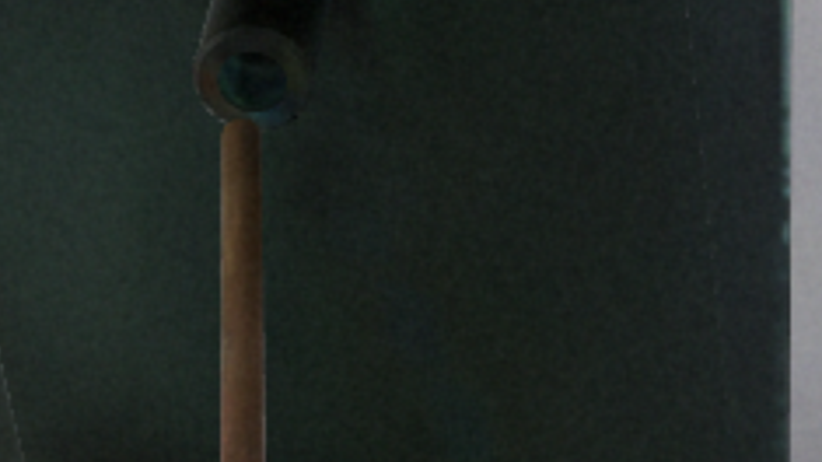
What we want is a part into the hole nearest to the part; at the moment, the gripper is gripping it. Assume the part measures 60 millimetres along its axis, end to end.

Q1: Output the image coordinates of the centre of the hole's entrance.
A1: (252, 82)
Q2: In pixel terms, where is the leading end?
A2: (241, 130)
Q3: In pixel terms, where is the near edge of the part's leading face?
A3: (245, 117)
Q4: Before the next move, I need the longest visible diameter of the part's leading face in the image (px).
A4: 40 px
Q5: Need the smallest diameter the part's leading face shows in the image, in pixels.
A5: 27 px
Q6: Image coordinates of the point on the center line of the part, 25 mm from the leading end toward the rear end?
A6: (242, 454)
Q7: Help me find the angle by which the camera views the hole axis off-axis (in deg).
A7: 32°
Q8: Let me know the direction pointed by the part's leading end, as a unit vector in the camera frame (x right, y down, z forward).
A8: [0.00, -0.73, 0.69]
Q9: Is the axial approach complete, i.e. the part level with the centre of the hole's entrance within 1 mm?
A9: no
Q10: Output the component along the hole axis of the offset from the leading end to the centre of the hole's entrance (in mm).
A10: 6 mm
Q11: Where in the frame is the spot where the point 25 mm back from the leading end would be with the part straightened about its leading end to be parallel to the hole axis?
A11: (184, 368)
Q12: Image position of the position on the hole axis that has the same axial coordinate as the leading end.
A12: (240, 131)
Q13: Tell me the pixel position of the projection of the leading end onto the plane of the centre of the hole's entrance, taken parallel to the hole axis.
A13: (253, 80)
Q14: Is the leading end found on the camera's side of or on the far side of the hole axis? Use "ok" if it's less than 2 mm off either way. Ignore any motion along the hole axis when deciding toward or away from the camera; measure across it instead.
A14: ok
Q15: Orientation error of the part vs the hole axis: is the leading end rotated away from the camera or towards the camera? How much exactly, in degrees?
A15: towards, 14°
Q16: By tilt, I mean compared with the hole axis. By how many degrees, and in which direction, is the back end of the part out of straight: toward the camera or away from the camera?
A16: 14°, away from the camera
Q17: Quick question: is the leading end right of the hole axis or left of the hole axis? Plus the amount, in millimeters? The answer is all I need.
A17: 0 mm
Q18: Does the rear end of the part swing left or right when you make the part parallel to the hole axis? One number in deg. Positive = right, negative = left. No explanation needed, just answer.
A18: -10
